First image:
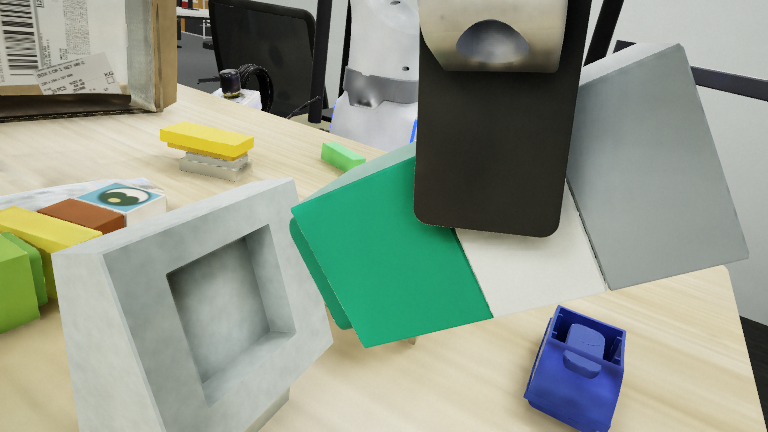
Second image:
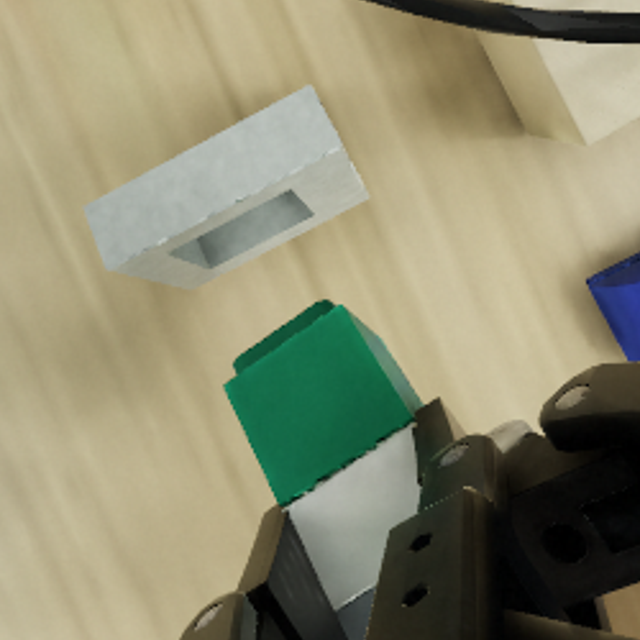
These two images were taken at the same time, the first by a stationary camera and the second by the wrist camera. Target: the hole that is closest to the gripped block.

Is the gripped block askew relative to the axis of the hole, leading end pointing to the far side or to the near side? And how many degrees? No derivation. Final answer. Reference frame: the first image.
0 degrees
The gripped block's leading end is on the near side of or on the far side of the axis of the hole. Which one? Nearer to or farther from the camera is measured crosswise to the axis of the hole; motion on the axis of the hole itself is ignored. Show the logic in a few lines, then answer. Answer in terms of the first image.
The first image: leading end at (339, 254), hole at (241, 308)
The second image: leading end at (296, 341), hole at (246, 232)
Let g be the gap along the axis, d the offset away from the first image's camera, and s the offset downward in the first image
s ≈ -13.5 mm
In the first image it looks 20.0 mm out along the axis: 0.7 g + 0.71 d + 0.05 s = 20.0
In the second image it looks 0.2 mm across the axis (right is positive): 0.96 d - 0.27 s = 0.2
Solving: g = 33.2 mm, d = -3.6 mm
Answer: near side
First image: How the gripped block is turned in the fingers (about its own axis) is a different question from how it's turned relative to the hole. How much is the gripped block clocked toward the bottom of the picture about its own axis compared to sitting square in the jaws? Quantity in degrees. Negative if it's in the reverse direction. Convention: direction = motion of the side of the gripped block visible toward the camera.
1
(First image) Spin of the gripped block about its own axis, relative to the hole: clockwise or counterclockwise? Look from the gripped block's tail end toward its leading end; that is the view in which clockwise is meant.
counterclockwise
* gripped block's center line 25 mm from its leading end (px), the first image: (438, 221)
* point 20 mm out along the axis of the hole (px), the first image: (301, 312)
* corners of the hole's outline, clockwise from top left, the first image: (164, 274), (268, 223), (297, 332), (208, 408)
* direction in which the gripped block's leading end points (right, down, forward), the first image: [-0.85, 0.31, 0.42]
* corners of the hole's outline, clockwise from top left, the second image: (164, 254), (290, 188), (316, 214), (209, 269)
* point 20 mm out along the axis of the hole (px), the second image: (277, 300)
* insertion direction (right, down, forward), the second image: [-0.41, -0.84, 0.35]
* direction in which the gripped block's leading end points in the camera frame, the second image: [-0.44, -0.69, 0.57]
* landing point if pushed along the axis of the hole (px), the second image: (240, 219)
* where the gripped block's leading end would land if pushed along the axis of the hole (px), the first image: (234, 256)
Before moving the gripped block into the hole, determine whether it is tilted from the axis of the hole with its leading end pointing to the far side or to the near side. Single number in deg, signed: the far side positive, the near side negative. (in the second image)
15
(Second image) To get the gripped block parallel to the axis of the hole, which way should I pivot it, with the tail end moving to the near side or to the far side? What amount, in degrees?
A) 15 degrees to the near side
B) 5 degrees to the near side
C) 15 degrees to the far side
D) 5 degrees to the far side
C
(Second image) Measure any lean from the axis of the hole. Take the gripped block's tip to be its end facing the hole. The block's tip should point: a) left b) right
b
